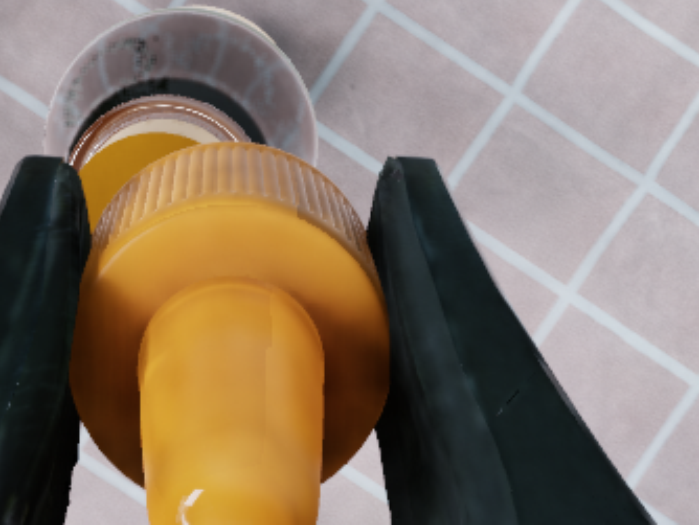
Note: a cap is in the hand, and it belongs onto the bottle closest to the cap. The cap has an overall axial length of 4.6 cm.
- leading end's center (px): (230, 281)
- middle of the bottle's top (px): (155, 225)
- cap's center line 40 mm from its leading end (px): (230, 493)
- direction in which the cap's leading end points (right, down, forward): [-0.03, -0.11, 0.99]
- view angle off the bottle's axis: 13.9°
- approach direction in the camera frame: [-0.02, -0.03, 1.00]
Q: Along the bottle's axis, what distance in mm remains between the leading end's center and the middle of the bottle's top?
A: Hard to tell when looking along the axis: about 17 to 32 mm. A look from the side would settle it.
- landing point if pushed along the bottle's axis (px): (230, 226)
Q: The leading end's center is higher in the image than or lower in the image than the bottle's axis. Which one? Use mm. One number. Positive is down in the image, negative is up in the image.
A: 0
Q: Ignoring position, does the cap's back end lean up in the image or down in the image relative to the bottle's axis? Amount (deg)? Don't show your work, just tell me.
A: down, 4.5°
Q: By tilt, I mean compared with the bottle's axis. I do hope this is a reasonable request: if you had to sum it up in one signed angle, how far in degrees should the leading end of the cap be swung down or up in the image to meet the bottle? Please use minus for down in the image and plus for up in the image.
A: -4.5°
